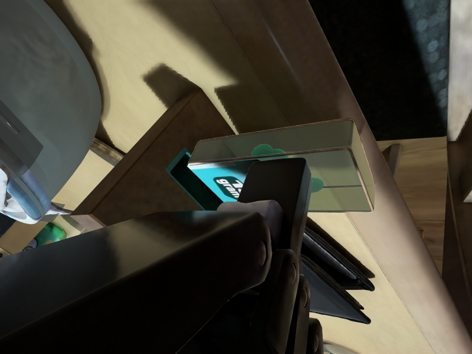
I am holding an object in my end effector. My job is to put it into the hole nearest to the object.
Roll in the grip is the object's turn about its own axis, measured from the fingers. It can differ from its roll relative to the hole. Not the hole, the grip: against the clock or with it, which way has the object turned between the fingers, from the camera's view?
against
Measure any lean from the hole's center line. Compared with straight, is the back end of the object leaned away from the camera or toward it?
Away from the camera
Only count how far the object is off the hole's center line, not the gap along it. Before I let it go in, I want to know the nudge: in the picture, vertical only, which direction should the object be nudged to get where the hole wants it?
Down
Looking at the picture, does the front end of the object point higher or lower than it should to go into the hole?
higher
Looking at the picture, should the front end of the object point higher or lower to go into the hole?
lower
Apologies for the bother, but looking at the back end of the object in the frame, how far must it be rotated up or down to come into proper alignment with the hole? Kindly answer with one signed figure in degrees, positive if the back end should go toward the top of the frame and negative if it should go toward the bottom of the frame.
+3°
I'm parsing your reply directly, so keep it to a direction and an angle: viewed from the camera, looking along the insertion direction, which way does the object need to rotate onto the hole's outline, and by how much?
clockwise 11°
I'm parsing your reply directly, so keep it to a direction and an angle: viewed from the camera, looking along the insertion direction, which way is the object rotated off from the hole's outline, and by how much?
counterclockwise 11°
